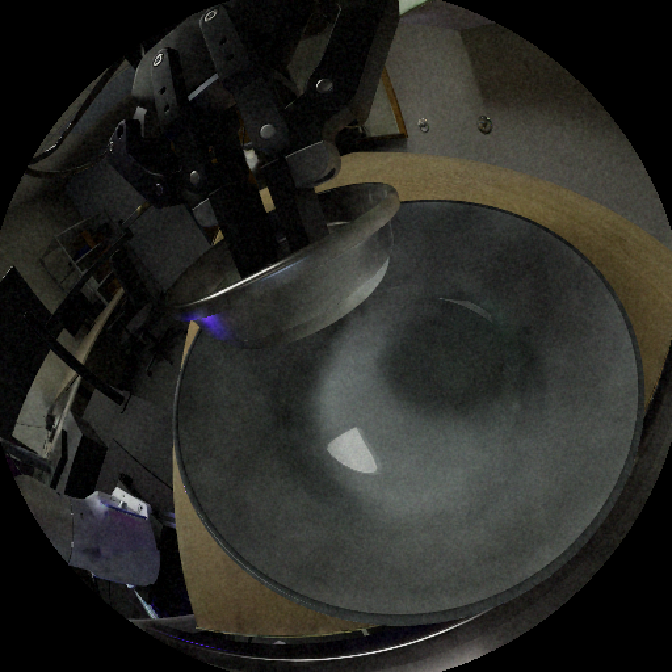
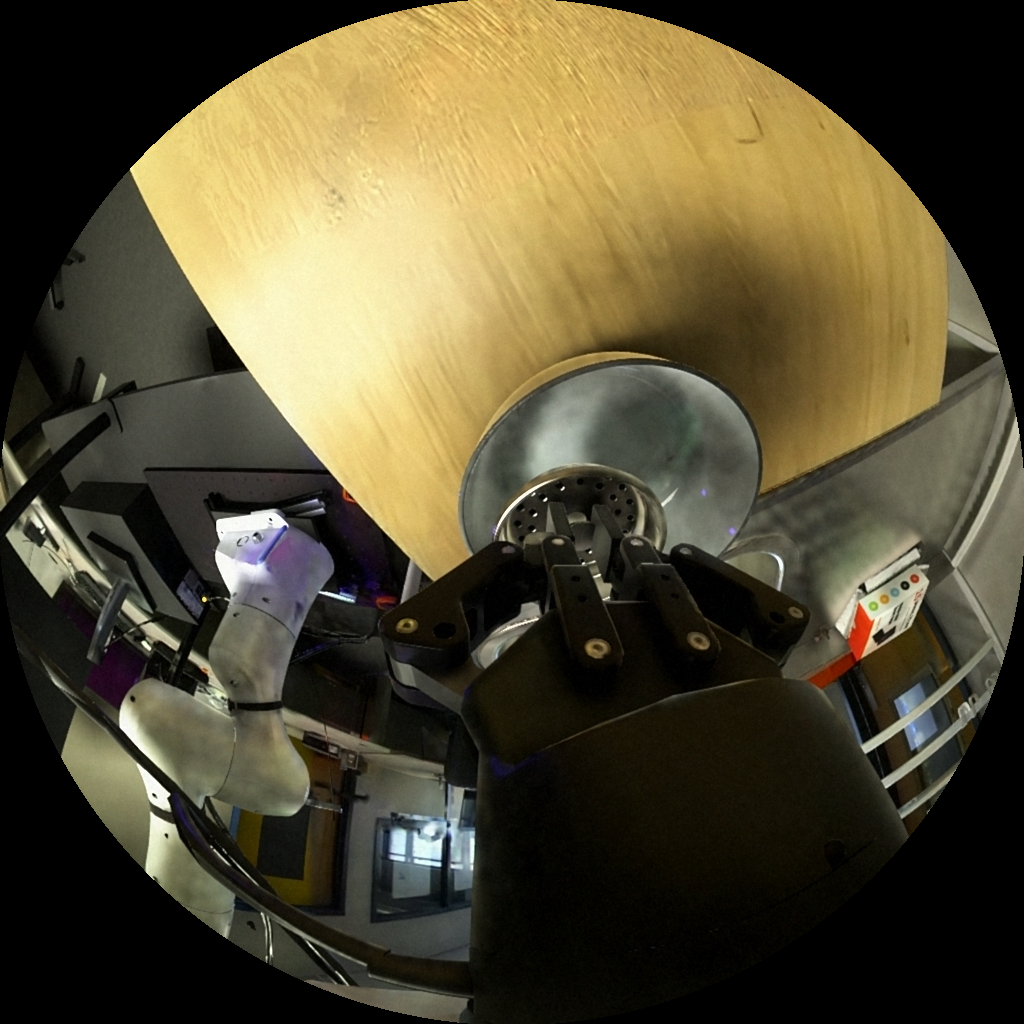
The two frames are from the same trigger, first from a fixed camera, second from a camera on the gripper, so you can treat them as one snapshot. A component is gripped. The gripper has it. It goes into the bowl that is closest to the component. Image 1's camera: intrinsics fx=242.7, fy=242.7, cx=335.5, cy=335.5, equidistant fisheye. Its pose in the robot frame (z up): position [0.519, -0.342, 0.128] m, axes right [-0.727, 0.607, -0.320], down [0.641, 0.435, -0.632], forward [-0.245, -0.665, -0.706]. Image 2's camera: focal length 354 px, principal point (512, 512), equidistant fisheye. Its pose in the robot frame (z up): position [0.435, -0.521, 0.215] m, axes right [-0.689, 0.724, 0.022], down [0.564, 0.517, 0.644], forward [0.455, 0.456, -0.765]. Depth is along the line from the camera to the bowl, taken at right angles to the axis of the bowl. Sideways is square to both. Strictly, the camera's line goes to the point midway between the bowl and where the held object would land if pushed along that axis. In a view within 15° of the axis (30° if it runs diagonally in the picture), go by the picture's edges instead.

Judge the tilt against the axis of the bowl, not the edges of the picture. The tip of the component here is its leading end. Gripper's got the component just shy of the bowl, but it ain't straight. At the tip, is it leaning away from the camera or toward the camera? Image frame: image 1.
Toward
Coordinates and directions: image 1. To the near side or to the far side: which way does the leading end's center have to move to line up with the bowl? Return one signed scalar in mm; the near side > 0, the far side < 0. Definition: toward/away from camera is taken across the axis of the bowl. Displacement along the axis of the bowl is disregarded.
16.0
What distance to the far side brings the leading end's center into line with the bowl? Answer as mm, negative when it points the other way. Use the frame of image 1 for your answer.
-16.0
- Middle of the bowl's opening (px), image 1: (384, 295)
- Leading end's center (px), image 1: (298, 284)
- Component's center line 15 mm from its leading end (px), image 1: (281, 248)
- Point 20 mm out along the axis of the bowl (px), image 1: (369, 241)
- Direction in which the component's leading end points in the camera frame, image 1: [0.33, 0.70, 0.64]
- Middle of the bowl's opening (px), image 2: (624, 519)
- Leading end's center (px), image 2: (574, 519)
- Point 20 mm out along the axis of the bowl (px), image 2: (633, 546)
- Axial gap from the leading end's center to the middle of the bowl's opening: 6.5 mm
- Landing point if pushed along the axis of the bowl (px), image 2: (572, 511)
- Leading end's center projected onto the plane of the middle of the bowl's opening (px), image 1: (305, 297)
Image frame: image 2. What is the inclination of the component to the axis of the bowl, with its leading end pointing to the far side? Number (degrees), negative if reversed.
5
